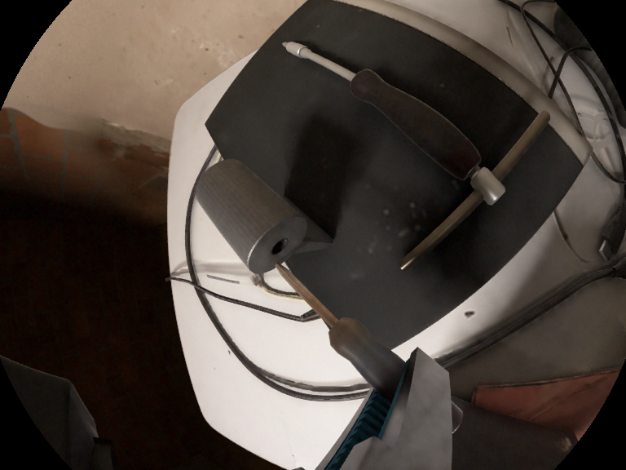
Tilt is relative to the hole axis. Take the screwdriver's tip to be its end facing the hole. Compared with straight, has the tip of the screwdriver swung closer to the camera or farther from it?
farther
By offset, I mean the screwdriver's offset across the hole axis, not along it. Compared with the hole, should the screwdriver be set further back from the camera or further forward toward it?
Further forward
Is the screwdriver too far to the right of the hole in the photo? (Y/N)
N
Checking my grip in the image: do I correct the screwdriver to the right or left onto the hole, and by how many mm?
Right, 6 mm
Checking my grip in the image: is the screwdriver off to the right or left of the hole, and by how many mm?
Left, 6 mm
